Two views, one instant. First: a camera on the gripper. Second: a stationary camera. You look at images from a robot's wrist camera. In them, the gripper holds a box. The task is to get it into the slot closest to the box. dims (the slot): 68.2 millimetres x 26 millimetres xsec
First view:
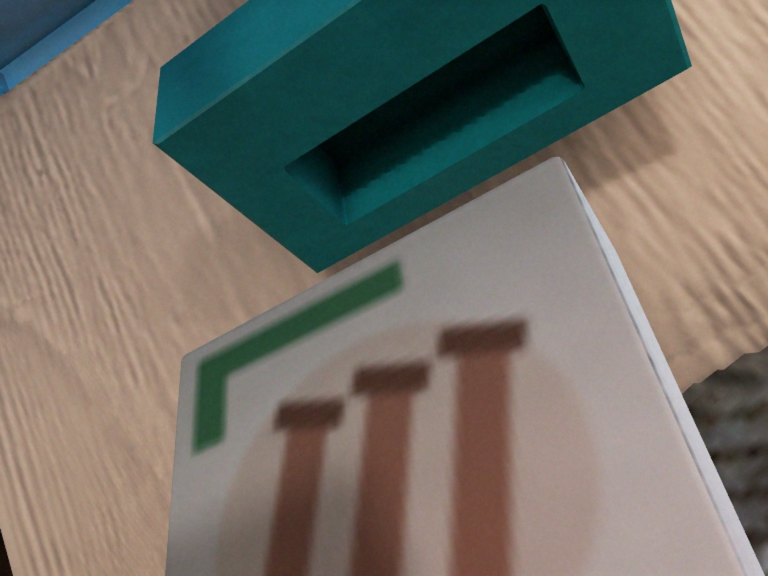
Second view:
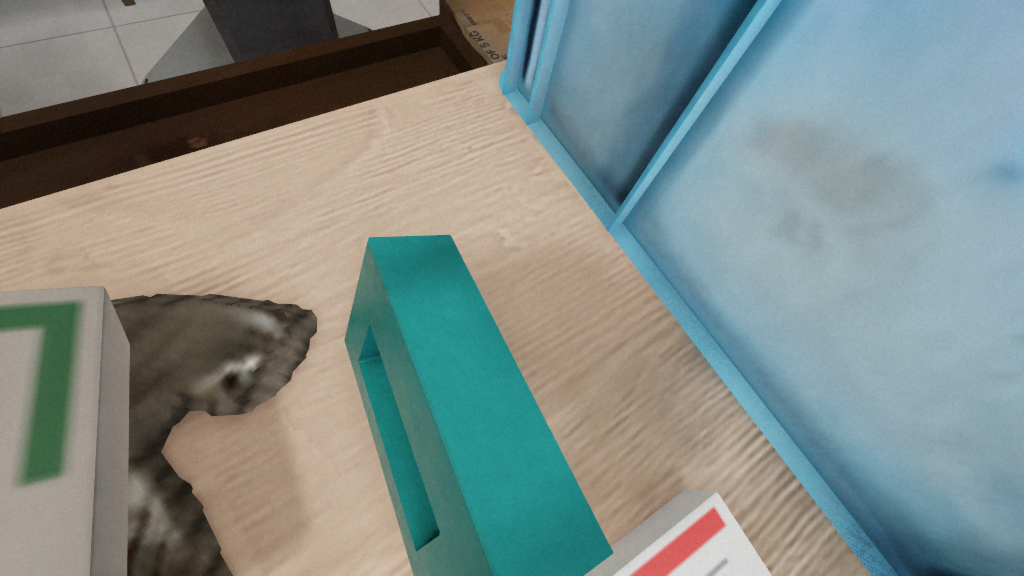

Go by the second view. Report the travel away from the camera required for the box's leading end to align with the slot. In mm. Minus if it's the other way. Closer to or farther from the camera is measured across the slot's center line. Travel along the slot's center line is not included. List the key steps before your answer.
The second view: leading end at (115, 446), slot at (391, 431)
The first view: leading end at (391, 303), slot at (431, 128)
Let g be the gap along the axis, d the offset away from the second view's camera, and s the offset downward in the second view
s ≈ -15.1 mm
In the second view it looks 52.6 mm out along the axis: 0.96 g + 0.28 d + 0.02 s = 52.6
In the first view it looks 23.9 mm out along the axis: 0.64 g + 0.77 d + 0.05 s = 23.9
Solving: g = 60.4 mm, d = -18.2 mm
Answer: 18.2
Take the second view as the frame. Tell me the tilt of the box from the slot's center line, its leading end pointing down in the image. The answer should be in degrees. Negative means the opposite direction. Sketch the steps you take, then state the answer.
Leading end at (115, 446)
10 mm back along its center line: (43, 463)
If it were straight, that would be at (43, 464)
The difference has a component of 0.4 px up in the image
At about 5.38 px/mm, that's 0.4 / 5.38 = 0.1 mm
Its rear end leans asin(0.1 / 10) = 1° that way, so its leading end points down in the image
Answer: 1
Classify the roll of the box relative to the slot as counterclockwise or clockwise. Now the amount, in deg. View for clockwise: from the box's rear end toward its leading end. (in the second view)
0 degrees
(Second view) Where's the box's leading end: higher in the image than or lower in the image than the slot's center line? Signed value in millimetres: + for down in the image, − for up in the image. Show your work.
Leading end at (115, 446), slot at (391, 431)
Gap along the axis ≈ 60.4 mm
Pushed straight in, it lands at (399, 377)
Its miss has a component of 50.0 px up in the image
Scale that way ≈ 3.31 px/mm
Offset = 50.0 / 3.31 = 15.1 mm
Answer: -15.1
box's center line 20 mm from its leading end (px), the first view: (411, 415)
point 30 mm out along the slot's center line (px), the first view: (458, 220)
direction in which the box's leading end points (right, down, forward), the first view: [-0.14, -0.77, 0.62]
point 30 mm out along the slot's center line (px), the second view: (286, 465)
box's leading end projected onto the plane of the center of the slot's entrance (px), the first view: (348, 80)
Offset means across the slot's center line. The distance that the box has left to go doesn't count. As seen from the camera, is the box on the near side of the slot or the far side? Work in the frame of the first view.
near
